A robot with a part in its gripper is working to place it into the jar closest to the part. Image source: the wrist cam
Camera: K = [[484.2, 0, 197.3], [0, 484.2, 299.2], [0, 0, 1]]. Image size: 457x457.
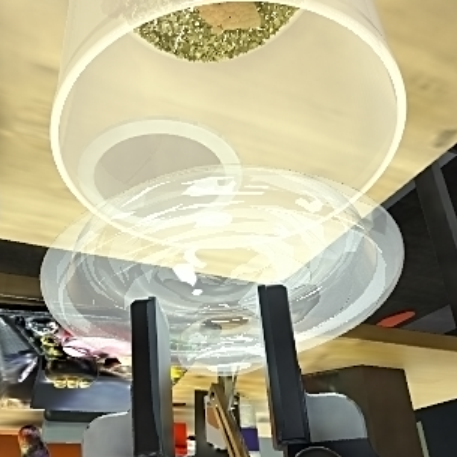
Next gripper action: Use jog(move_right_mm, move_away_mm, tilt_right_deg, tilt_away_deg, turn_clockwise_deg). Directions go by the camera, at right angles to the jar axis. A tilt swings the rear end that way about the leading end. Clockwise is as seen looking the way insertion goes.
jog(4.2, -17.7, -2, 4, 0)

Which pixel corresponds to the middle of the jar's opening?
(226, 161)

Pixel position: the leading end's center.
(218, 260)

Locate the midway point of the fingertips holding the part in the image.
(210, 304)

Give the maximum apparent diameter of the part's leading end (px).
286 px

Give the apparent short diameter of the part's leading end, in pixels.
161 px

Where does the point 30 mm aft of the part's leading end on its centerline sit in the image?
(228, 362)

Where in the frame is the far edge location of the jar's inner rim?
(230, 246)

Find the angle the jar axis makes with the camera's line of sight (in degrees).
49°

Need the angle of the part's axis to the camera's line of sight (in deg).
57°

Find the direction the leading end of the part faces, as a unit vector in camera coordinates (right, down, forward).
[-0.06, -0.87, 0.48]

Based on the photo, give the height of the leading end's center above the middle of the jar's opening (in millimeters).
19.4 mm

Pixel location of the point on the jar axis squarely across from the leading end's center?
(231, 223)

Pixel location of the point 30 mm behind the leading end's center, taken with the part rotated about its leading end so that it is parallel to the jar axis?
(225, 364)

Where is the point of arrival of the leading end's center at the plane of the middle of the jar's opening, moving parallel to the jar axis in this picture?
(214, 203)
